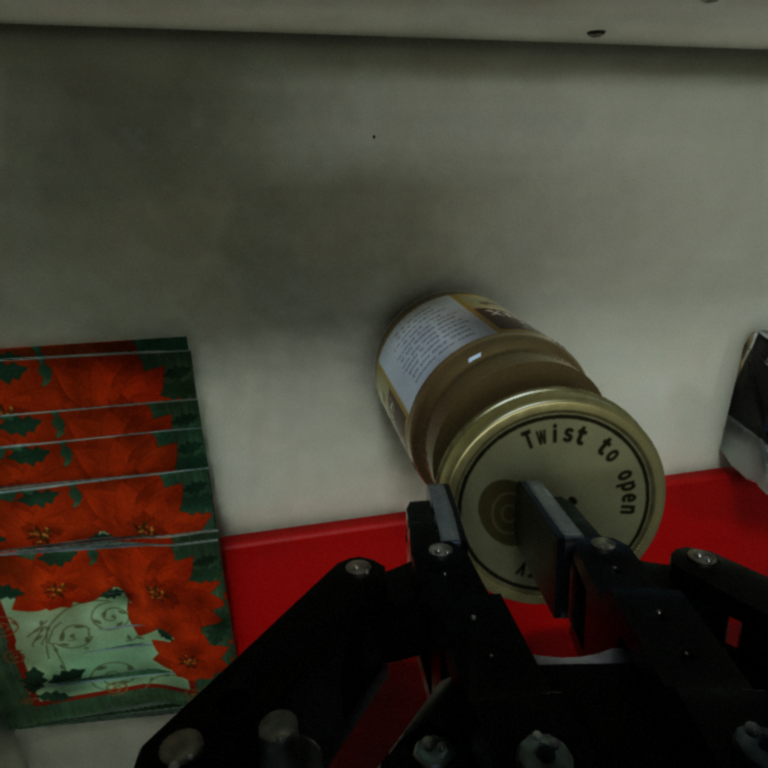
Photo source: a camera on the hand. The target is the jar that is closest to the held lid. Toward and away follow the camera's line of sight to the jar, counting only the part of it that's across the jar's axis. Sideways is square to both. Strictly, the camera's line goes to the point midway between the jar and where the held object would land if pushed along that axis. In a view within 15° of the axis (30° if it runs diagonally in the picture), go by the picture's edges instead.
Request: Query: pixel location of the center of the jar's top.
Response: (522, 449)
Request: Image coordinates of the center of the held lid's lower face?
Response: (544, 494)
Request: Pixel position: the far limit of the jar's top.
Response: (567, 501)
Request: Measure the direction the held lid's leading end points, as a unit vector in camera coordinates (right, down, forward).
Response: [-0.04, -0.25, 0.97]
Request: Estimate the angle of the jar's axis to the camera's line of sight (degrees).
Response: 41°
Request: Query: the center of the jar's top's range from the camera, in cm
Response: 19.6 cm
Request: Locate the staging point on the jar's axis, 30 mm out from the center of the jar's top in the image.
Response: (567, 499)
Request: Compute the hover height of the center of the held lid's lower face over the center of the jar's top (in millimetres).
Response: 18.0 mm
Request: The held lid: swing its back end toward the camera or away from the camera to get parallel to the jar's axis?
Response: away
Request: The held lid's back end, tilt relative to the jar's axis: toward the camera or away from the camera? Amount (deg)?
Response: toward, 14°
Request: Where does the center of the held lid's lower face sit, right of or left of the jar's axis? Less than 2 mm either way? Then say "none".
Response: left
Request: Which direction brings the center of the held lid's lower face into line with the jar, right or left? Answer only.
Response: right
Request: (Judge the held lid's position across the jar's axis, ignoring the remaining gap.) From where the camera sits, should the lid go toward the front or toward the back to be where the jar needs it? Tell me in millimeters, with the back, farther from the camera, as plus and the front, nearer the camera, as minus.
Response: -4.9 mm
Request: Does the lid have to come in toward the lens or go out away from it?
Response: in
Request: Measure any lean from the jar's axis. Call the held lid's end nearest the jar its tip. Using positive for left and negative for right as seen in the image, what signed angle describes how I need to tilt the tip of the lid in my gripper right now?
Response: 2°
